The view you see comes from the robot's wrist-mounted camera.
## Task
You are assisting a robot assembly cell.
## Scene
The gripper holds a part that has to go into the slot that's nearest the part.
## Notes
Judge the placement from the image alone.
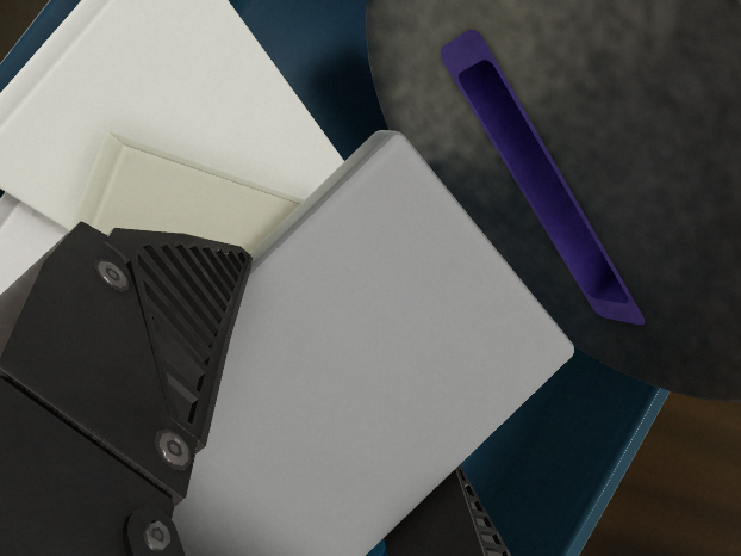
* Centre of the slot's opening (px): (545, 192)
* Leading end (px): (486, 244)
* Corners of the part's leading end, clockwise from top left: (380, 126), (400, 127), (580, 350), (549, 330)
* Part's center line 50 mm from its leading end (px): (347, 378)
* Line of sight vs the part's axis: 79.0 deg
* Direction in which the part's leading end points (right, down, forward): [0.72, -0.69, 0.00]
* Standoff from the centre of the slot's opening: 27.8 mm
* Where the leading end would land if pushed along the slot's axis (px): (559, 180)

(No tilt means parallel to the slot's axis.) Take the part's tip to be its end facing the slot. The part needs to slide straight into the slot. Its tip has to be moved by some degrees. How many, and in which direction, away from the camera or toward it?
12.2 degrees, away from the camera.

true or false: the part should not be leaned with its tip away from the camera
false

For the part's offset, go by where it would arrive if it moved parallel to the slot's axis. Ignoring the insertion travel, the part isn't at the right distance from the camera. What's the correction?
Move it farther from the camera.

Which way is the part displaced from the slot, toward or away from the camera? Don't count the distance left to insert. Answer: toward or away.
toward

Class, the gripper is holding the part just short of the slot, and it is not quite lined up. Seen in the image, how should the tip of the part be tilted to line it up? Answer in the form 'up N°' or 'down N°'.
down 3.0°

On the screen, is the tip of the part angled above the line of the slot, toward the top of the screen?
Yes
